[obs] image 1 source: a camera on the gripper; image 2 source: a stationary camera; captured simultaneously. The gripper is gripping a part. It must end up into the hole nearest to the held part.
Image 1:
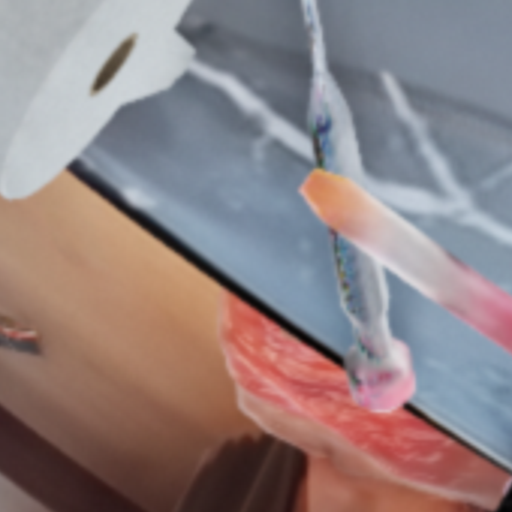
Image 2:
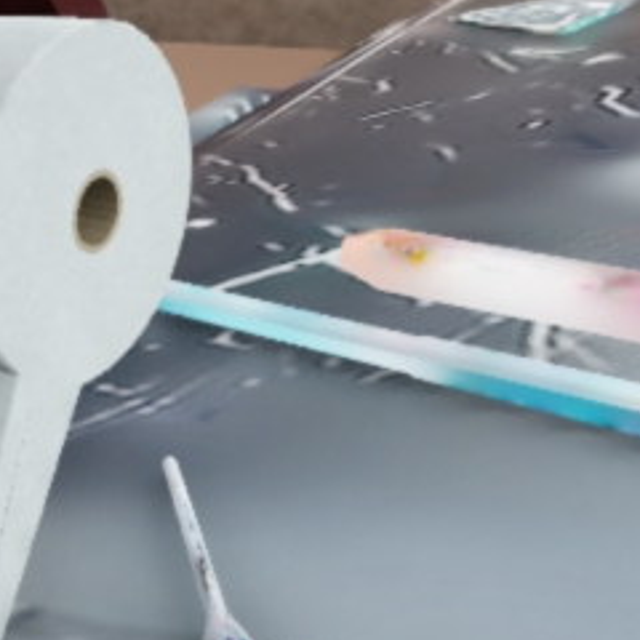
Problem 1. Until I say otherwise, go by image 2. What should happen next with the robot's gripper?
Shift the part 3.8 mm toward the camera. Then slide it straight in.
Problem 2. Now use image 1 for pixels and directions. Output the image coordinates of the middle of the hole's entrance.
(113, 65)
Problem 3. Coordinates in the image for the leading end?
(307, 179)
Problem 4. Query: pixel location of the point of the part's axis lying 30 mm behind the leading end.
(467, 294)
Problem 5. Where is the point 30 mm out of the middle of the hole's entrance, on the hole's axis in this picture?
(272, 182)
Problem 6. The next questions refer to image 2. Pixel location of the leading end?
(346, 251)
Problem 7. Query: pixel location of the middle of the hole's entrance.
(97, 212)
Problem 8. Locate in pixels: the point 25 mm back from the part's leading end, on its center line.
(582, 295)
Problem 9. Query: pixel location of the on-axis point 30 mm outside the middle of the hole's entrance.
(301, 250)
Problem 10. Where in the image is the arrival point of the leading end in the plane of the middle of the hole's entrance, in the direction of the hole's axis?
(113, 209)
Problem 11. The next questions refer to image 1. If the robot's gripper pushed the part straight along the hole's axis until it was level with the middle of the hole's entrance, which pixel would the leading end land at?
(125, 45)
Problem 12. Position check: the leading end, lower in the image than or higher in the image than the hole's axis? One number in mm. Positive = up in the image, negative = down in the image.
3.5
